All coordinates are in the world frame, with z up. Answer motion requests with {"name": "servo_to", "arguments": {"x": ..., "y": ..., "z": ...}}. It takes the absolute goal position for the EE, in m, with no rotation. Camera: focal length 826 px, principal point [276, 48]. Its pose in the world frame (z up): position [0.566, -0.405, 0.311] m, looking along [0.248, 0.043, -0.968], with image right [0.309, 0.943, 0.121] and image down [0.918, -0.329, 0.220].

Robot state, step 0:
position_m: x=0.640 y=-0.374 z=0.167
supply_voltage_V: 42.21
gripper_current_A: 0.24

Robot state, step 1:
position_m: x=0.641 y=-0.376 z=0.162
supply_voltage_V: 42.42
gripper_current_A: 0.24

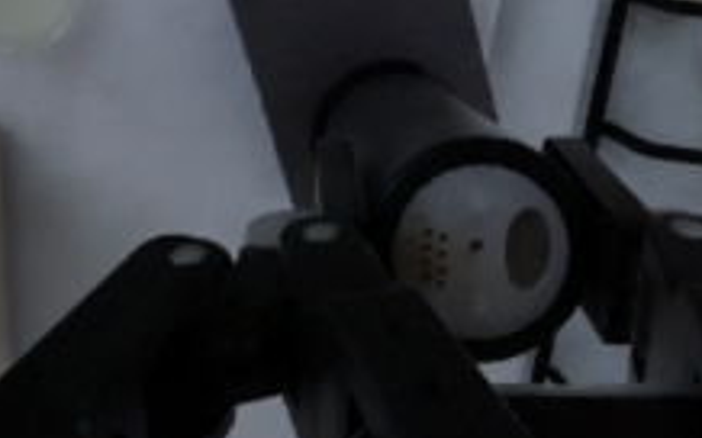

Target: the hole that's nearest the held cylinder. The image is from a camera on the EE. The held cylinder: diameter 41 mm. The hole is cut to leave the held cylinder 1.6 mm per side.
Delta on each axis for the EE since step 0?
x=0.001 y=-0.002 z=-0.005

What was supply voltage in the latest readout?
42.42 V

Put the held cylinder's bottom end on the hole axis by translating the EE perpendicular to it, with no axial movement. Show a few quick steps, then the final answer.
Now at x=0.641 y=-0.376 z=0.162
Move by x=-0.002 y=0.000 z=0.000
x: 0.641 - 0.002 = 0.639
y: -0.376 + 0.000 = -0.376
z: 0.162 + 0.000 = 0.162
So: {"name": "servo_to", "arguments": {"x": 0.639, "y": -0.376, "z": 0.162}}
